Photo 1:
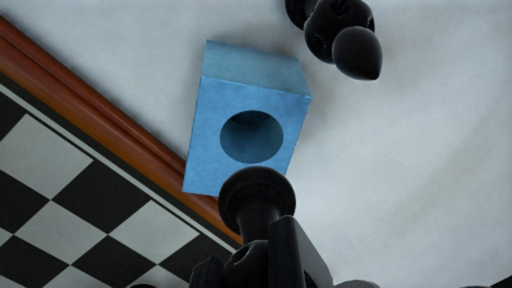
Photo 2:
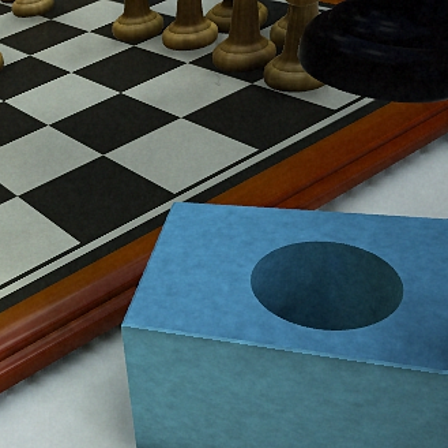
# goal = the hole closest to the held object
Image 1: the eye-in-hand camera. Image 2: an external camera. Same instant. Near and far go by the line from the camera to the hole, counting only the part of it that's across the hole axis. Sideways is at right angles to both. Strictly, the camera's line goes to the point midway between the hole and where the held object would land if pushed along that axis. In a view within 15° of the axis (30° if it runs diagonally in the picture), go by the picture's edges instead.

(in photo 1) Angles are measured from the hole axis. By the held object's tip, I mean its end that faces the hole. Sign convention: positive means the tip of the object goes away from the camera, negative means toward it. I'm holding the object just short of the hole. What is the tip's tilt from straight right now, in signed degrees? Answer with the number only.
11
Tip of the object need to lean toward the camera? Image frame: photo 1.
Yes
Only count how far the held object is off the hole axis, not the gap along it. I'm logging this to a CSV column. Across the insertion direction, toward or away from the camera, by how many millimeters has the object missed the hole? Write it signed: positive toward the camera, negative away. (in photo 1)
4.4
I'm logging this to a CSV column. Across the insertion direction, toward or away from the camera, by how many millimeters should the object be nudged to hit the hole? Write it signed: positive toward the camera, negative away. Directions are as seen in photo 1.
-4.4
